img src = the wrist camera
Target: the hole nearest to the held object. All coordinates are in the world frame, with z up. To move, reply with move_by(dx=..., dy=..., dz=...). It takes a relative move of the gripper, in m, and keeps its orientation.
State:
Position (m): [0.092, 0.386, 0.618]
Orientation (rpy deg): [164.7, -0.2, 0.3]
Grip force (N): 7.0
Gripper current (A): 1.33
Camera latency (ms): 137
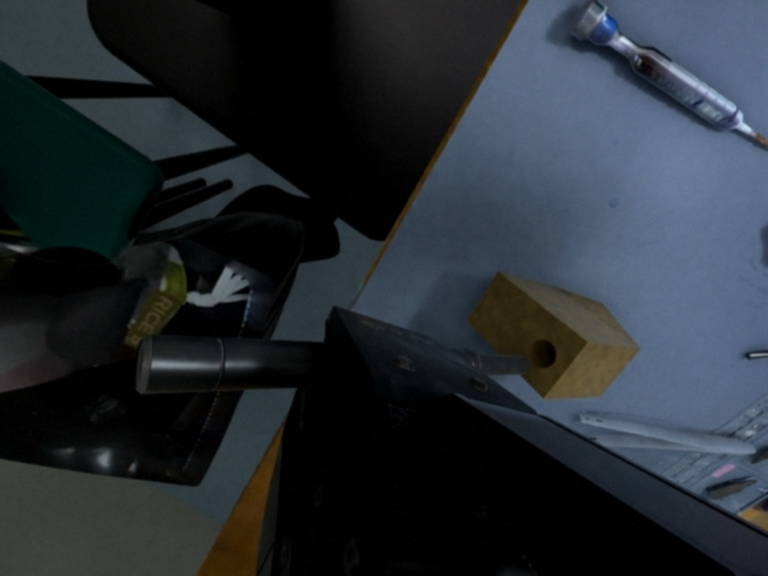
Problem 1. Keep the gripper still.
move_by(dx=0.000, dy=0.000, dz=0.000)
